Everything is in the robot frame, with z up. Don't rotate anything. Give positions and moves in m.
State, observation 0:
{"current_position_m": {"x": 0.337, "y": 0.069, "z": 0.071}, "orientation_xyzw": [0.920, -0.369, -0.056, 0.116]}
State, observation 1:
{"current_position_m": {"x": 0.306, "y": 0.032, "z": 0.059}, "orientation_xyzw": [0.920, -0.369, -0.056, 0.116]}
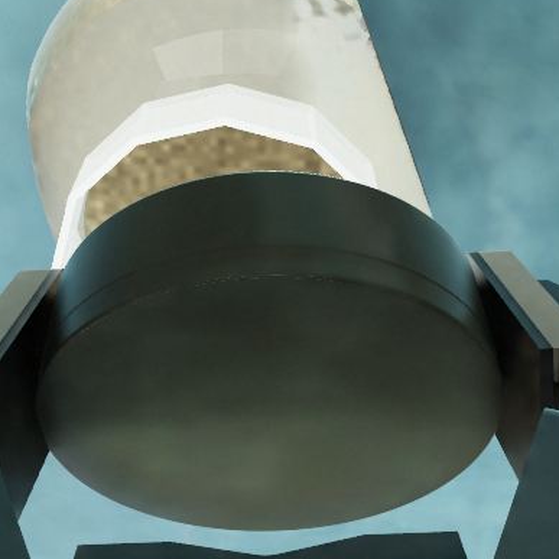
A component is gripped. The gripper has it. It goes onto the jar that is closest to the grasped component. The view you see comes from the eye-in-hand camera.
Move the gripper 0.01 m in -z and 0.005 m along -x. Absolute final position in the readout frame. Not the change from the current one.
{"x": 0.301, "y": 0.032, "z": 0.049}
